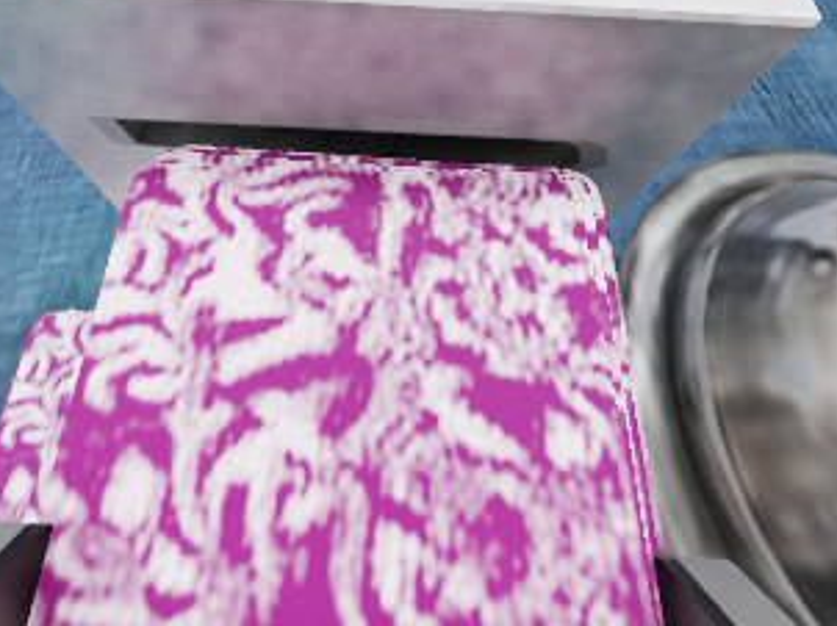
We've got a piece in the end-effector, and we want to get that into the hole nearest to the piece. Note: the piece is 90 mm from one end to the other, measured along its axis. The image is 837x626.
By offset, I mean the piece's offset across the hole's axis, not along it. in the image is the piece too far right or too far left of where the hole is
too far right

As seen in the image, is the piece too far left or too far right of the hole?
Too far right

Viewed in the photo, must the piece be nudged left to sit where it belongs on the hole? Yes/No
Yes

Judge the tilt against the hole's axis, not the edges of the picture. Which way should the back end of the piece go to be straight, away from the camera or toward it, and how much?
Toward the camera, 2 degrees.
